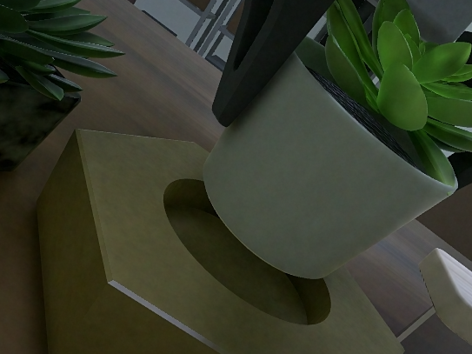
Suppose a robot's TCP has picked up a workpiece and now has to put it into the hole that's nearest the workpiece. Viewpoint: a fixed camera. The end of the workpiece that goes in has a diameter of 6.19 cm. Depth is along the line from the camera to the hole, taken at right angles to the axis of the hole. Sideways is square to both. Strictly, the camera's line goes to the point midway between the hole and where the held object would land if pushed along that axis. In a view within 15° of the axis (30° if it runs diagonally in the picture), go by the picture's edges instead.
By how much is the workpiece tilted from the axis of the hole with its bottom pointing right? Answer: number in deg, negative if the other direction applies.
-4
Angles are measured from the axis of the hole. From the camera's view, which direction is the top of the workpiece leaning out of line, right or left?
Right
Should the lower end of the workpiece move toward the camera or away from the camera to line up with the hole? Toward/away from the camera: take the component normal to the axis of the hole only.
Toward
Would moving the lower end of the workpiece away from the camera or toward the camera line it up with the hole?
Toward
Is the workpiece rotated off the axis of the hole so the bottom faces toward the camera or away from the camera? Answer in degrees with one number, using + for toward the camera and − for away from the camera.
-6
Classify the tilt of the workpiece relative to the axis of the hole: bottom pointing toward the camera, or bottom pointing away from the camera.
Away
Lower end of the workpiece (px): [267, 215]
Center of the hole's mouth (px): [250, 244]
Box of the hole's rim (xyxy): [163, 178, 330, 325]
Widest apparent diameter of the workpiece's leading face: 164 px
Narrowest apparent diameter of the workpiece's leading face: 71 px
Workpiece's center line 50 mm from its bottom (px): [370, 107]
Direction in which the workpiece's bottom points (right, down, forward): [-0.56, 0.63, 0.54]
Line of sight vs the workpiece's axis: 65°
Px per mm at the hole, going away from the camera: 1.2
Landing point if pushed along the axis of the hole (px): [259, 225]
